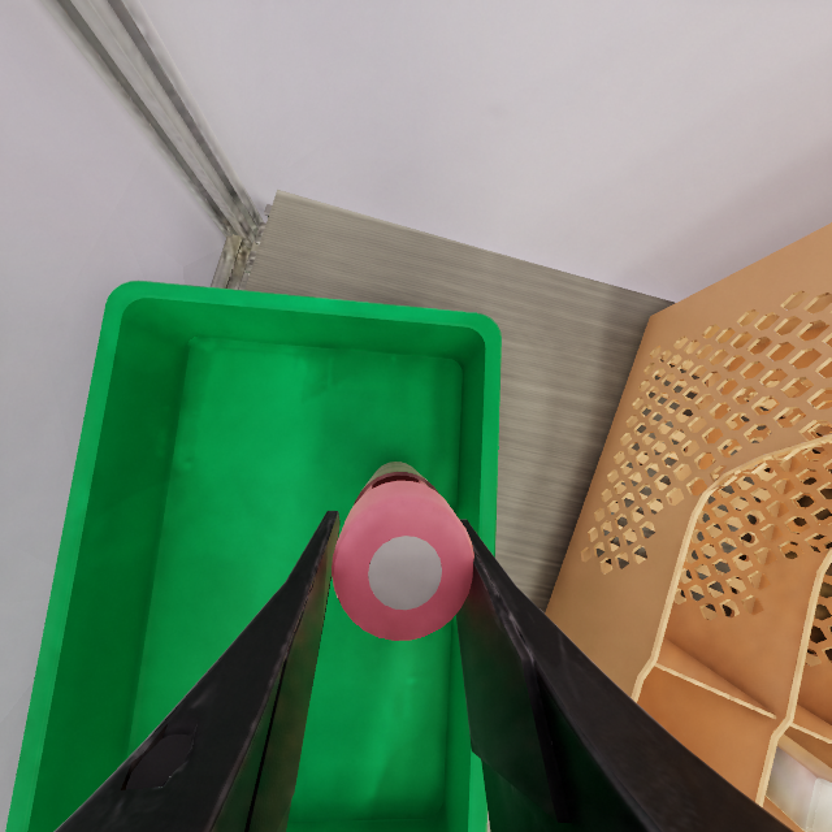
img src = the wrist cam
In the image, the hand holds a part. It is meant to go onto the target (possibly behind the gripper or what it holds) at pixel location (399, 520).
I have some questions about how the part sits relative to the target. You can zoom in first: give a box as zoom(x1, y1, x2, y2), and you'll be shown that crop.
zoom(290, 440, 500, 650)
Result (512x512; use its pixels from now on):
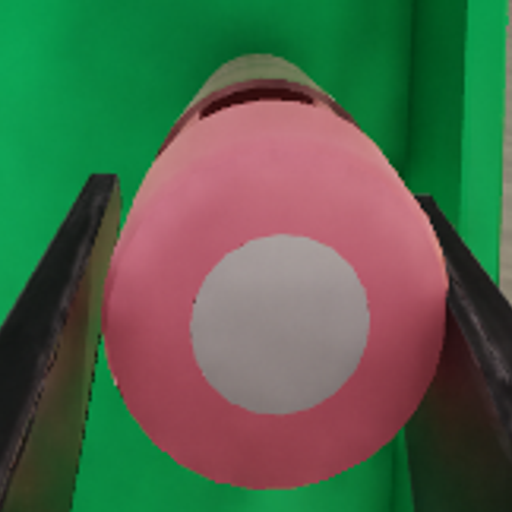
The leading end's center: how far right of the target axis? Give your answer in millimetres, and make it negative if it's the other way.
0
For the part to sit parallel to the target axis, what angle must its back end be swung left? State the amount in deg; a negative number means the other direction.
1
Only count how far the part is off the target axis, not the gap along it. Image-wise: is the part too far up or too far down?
Too far down
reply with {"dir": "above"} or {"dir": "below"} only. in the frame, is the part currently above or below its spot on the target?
{"dir": "below"}
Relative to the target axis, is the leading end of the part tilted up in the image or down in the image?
up
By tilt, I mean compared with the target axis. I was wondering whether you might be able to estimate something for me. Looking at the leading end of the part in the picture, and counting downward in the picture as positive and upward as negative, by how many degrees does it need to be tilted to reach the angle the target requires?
+6°
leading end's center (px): x=271, y=242
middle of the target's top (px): x=266, y=196
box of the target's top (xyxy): [148, 78, 381, 319]
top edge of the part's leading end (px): x=272, y=99
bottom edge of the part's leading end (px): x=269, y=385
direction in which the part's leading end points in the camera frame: [-0.10, 0.01, 1.00]
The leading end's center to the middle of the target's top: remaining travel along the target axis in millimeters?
Unclear from nearly end-on: roughly 9 to 24 mm. A side view would settle it.
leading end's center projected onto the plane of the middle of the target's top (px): x=268, y=216
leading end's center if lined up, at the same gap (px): x=268, y=219
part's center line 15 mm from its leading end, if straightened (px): x=274, y=274
